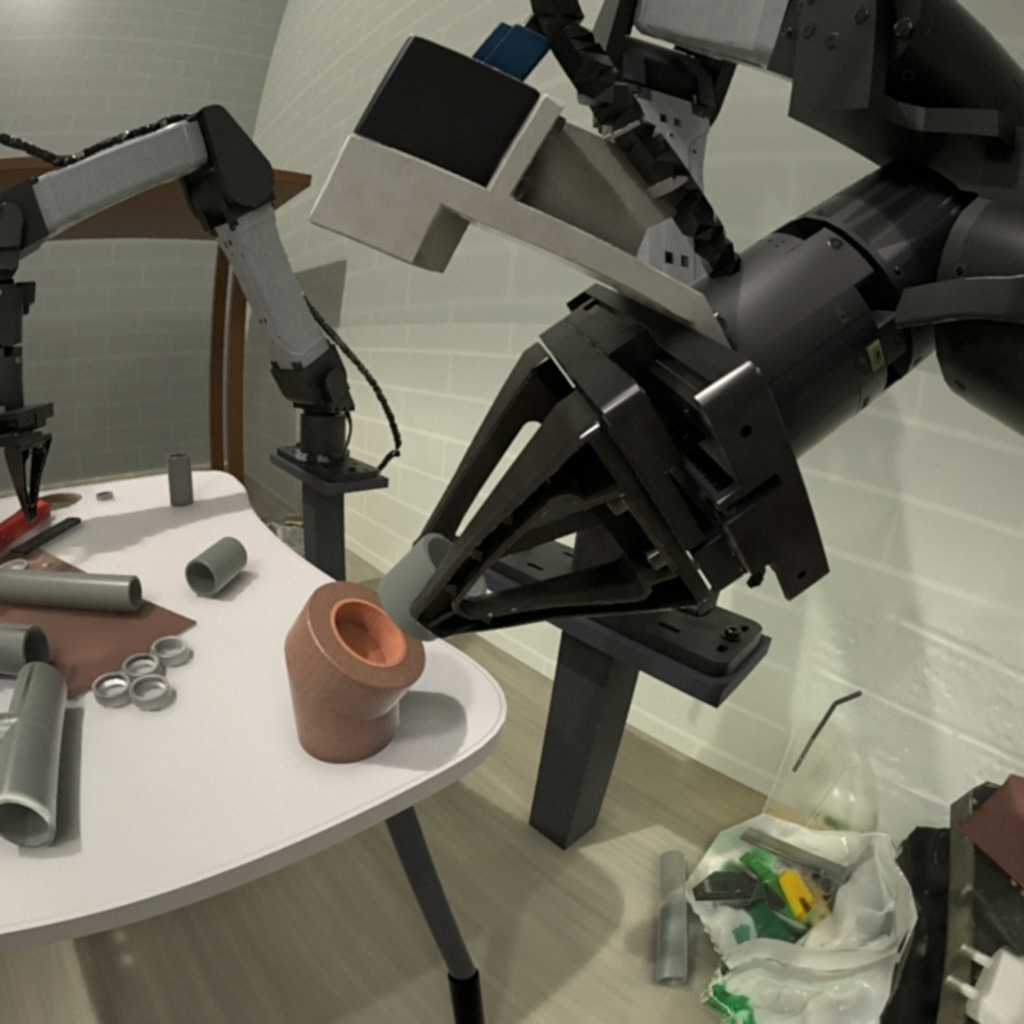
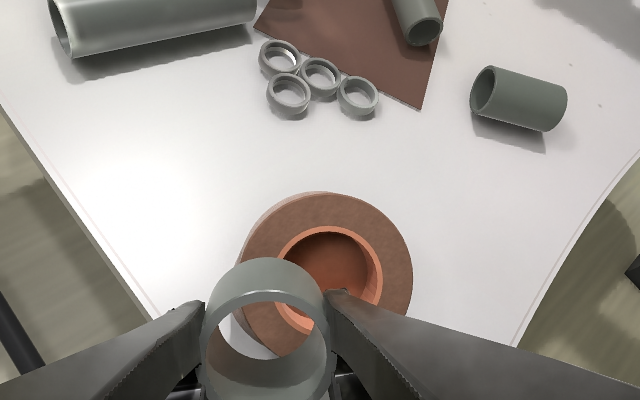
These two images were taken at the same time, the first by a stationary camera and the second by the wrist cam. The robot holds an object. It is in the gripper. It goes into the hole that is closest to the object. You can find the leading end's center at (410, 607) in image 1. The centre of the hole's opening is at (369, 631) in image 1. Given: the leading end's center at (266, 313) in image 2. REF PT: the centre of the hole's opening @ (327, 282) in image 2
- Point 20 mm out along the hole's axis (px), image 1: (395, 597)
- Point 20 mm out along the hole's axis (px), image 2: (339, 298)
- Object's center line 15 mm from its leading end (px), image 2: (266, 342)
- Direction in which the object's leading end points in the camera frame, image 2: [-0.10, -0.16, 0.98]
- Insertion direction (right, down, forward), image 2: [-0.13, -0.05, 0.99]
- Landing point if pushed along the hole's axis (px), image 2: (263, 283)
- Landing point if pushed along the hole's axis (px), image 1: (363, 665)
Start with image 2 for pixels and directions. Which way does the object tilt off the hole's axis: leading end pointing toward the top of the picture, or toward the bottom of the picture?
Up
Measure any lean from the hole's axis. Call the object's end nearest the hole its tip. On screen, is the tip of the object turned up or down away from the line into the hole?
up
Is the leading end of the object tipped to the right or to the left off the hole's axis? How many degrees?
Right, 1°
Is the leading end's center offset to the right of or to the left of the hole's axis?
Left
